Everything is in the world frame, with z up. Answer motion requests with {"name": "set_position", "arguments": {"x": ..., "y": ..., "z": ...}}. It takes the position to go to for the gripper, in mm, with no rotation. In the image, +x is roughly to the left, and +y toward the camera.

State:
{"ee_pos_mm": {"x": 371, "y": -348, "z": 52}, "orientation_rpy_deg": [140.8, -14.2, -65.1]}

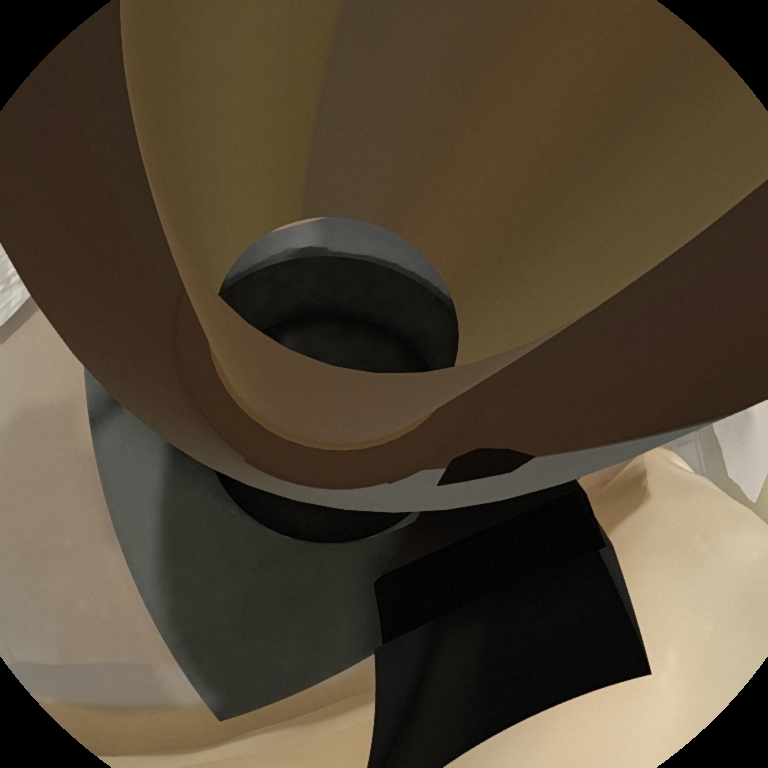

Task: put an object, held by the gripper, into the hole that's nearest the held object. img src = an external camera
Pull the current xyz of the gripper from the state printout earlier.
{"x": 371, "y": -348, "z": 52}
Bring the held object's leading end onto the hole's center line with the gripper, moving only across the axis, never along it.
{"name": "set_position", "arguments": {"x": 372, "y": -342, "z": 52}}
